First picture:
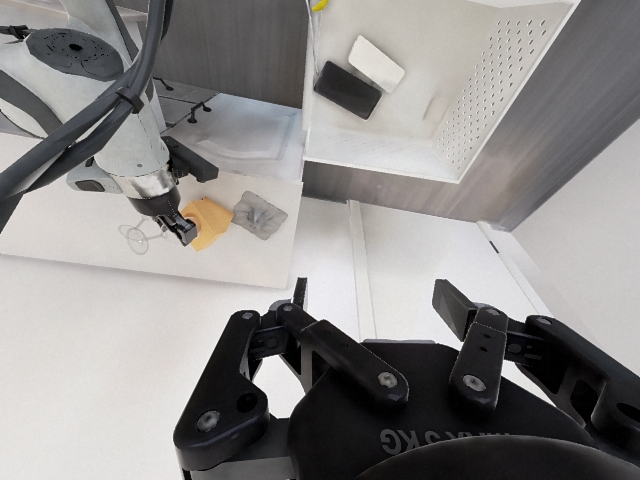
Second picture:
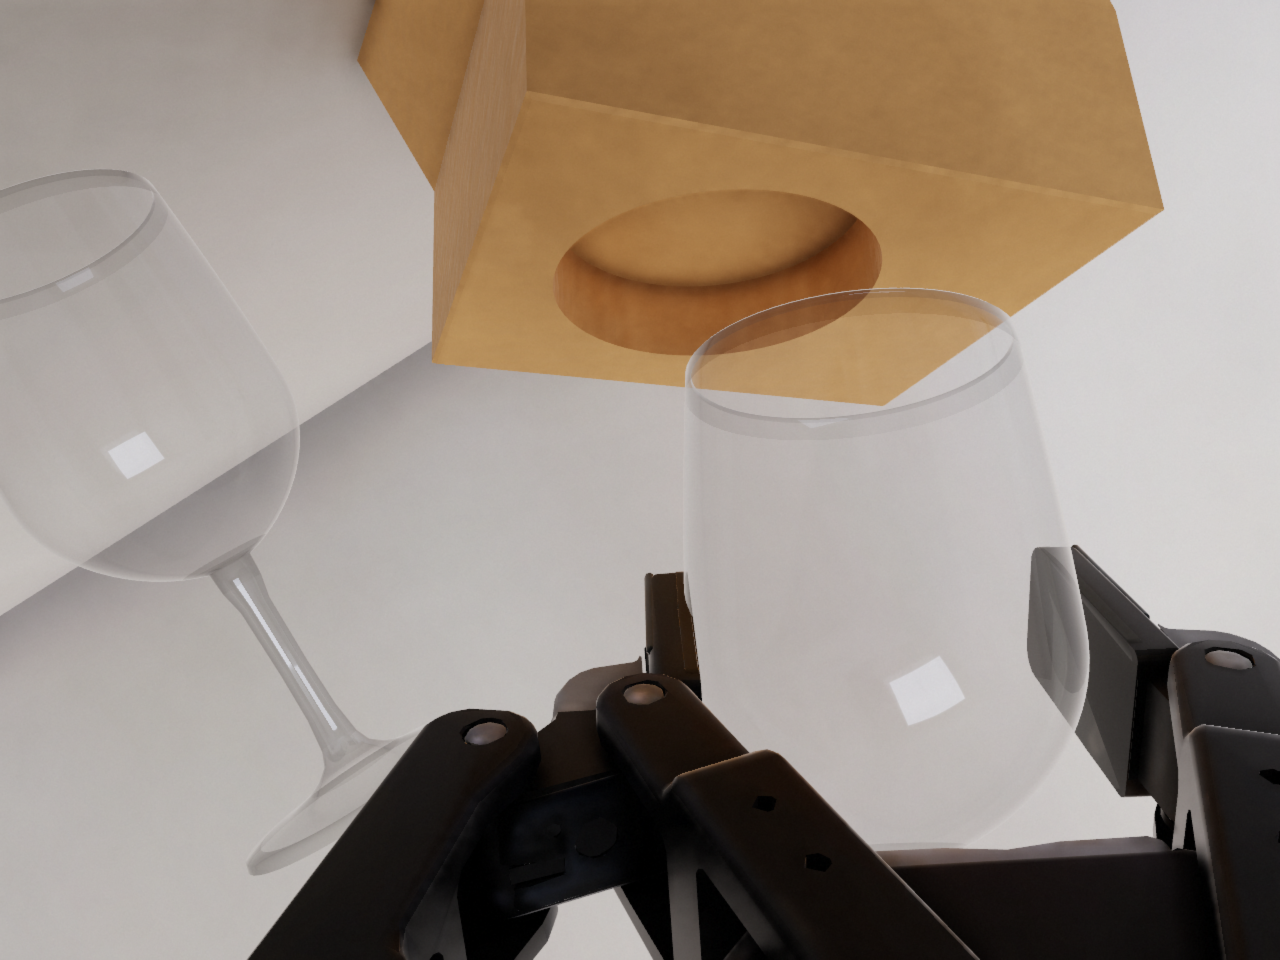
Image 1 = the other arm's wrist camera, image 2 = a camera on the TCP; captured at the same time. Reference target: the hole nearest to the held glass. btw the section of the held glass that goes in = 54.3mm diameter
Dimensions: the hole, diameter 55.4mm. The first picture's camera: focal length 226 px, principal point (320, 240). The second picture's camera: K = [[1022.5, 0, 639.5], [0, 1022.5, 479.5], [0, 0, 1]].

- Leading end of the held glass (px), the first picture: (192, 227)
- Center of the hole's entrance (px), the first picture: (191, 223)
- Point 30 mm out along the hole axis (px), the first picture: (181, 225)
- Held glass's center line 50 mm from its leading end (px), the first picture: (174, 232)
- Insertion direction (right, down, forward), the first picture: [0.27, -0.22, 0.94]
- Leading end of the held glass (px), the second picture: (846, 361)
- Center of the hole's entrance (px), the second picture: (716, 284)
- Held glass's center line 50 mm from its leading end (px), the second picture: (882, 677)
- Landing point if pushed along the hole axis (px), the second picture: (834, 265)
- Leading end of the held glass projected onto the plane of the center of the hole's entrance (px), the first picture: (198, 226)
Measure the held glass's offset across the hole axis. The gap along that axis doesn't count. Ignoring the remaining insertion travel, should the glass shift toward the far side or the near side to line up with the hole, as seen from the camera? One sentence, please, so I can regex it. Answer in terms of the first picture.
It should shift toward the far side.
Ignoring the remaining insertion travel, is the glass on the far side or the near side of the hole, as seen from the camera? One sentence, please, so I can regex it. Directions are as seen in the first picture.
It is on the near side.
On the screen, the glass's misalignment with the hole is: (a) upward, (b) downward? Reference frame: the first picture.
(b) downward
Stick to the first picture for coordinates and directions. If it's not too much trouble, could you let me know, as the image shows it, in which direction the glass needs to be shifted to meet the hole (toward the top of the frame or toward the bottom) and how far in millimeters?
Toward the top of the frame, 10 mm
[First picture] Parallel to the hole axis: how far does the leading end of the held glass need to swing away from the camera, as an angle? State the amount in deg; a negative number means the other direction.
+1
